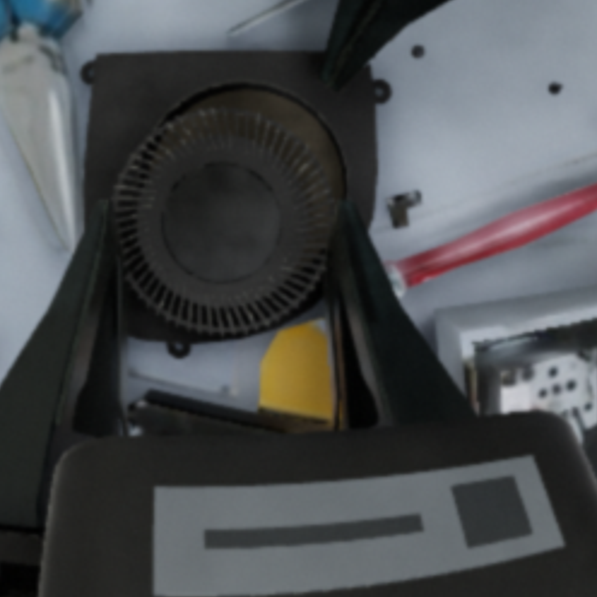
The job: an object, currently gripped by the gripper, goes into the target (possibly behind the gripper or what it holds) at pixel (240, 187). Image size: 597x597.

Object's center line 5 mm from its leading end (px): [221, 223]
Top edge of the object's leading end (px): [222, 108]
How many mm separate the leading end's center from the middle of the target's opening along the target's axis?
Can't tell exactly when looking along the axis: about 0 to 17 mm. A side view would settle it.
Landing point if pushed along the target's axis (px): [228, 219]
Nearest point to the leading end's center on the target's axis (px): [235, 186]
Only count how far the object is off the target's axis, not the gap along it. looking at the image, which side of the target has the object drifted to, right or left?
left
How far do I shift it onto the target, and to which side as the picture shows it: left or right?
3.5 mm to the right
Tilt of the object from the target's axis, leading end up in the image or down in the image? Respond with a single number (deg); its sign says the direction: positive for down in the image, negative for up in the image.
-2
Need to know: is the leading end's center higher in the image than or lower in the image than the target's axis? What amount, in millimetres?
9.2 mm lower
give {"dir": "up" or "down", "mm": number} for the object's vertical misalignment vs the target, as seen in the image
{"dir": "down", "mm": 9.2}
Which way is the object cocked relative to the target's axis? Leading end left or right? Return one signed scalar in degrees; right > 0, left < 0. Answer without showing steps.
-6
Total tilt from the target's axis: 7°
